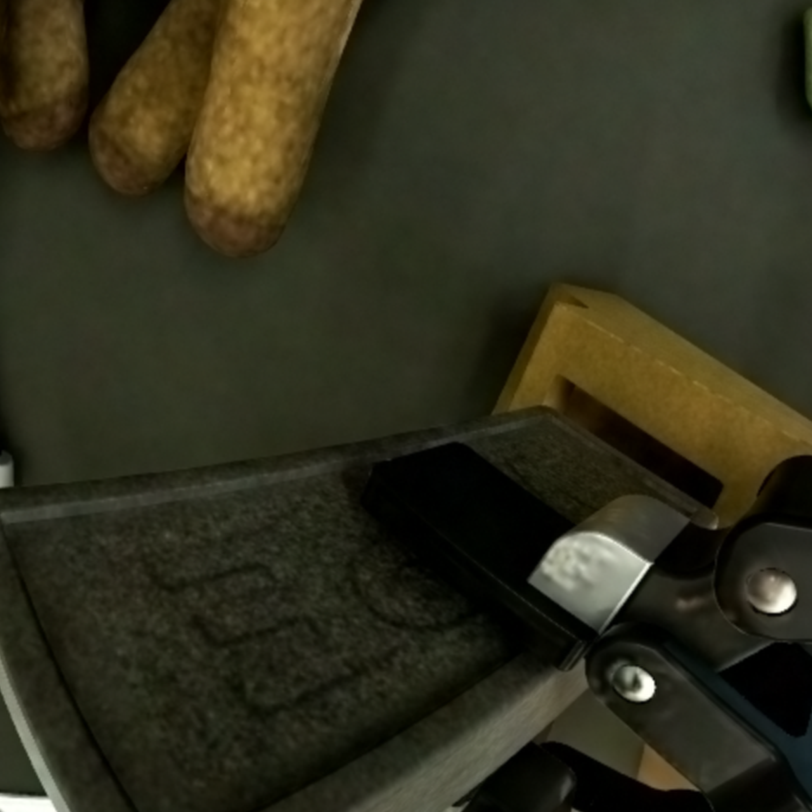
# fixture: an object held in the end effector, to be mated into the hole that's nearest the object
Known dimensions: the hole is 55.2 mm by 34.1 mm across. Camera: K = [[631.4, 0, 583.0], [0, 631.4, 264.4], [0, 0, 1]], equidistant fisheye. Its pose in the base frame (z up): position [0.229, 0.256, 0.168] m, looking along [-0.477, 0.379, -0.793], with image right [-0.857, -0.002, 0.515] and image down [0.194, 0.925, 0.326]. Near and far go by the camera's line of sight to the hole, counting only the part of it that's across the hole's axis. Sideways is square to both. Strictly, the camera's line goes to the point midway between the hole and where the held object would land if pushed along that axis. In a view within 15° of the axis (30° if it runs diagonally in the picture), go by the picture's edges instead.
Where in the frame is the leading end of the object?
x=607, y=505

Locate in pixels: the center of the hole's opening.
x=606, y=480

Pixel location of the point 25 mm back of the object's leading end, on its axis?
x=550, y=536

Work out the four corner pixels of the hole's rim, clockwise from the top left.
x=556, y=371, x=727, y=480, x=661, y=596, x=508, y=477

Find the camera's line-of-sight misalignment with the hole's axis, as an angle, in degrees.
33

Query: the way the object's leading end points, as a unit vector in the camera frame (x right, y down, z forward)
[0.49, 0.07, 0.87]

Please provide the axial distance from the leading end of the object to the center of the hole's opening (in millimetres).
8.4

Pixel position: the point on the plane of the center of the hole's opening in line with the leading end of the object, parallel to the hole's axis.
x=625, y=501

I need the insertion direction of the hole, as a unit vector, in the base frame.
[-0.83, 0.48, -0.29]

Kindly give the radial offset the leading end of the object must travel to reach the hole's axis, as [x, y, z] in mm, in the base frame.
[1.1, -2.2, -6.8]

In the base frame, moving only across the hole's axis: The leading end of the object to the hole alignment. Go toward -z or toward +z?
-z

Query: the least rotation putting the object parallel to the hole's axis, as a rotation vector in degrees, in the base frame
[5, 6, -4]

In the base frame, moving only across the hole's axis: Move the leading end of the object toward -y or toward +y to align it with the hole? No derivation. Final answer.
-y

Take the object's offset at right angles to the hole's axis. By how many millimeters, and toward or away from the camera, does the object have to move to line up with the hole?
4.1 mm away from the camera.

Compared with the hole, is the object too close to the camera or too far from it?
Too close

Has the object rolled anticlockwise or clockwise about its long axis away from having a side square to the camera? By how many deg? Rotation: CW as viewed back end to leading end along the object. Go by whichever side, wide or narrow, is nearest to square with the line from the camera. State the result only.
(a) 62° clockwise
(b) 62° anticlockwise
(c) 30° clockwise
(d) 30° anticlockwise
d

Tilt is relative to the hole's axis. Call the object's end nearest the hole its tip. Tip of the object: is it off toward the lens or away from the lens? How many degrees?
Away from the lens, 3°

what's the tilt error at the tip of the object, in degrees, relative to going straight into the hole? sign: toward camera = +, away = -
-3°

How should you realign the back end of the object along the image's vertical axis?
Tilt it up

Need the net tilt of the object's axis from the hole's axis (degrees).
9
